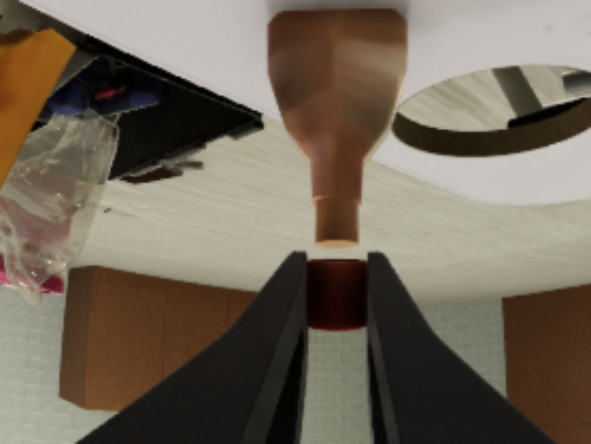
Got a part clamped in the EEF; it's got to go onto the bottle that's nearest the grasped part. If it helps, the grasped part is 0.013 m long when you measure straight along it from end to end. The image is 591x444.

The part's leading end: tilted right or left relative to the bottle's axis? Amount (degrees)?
0°
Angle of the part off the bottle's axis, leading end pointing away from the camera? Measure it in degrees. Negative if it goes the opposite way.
-12
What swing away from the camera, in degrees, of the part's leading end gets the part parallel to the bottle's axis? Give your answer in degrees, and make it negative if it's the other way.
+12
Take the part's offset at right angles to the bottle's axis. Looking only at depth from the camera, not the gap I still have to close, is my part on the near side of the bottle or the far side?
It's on the near side.
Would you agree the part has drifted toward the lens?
Yes
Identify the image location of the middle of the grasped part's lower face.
[337, 259]
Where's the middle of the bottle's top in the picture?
[337, 244]
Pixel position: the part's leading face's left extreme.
[304, 259]
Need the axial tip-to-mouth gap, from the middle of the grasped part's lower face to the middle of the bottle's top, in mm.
4.9 mm
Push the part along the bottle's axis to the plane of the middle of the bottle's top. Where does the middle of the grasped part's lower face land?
[337, 235]
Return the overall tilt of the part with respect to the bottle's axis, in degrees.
12°
